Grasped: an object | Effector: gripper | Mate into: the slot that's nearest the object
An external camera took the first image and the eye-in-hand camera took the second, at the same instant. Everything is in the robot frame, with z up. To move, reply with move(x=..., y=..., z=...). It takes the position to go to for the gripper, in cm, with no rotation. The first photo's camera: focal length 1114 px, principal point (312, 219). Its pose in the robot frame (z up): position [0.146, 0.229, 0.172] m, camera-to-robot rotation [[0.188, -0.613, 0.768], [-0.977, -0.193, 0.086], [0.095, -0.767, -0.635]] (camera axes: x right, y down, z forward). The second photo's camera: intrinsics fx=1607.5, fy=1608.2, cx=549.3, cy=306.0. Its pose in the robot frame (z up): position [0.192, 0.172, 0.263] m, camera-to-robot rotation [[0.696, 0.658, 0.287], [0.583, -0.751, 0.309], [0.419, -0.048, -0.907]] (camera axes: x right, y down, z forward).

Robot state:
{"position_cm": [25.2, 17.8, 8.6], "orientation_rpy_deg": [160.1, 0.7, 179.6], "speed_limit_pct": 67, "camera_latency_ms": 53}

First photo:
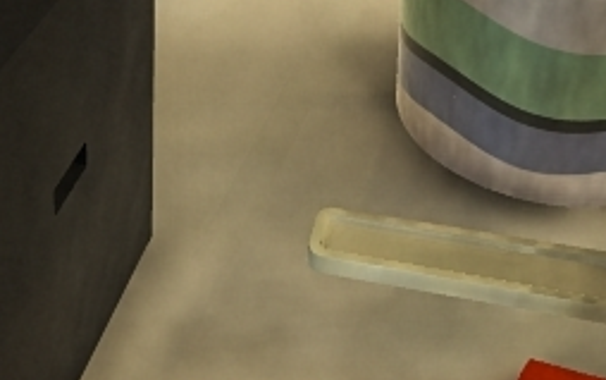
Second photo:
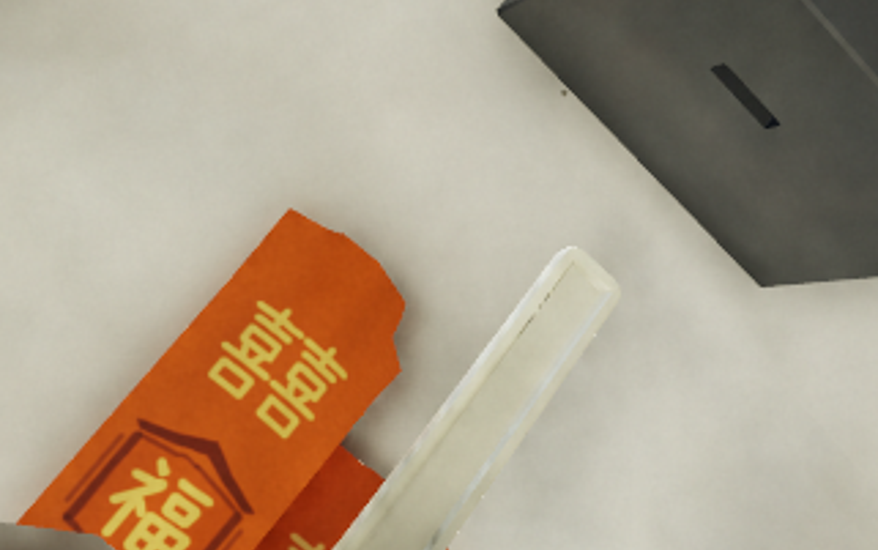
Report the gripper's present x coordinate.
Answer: 25.2

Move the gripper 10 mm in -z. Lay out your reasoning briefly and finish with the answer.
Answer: Now at [25.2, 17.8, 8.6]
Move by [0.0, 0.0, -1.0]
x: 25.2 + 0.0 = 25.2
y: 17.8 + 0.0 = 17.8
z: 8.6 - 1.0 = 7.6
Final answer: move(x=25.2, y=17.8, z=7.6)
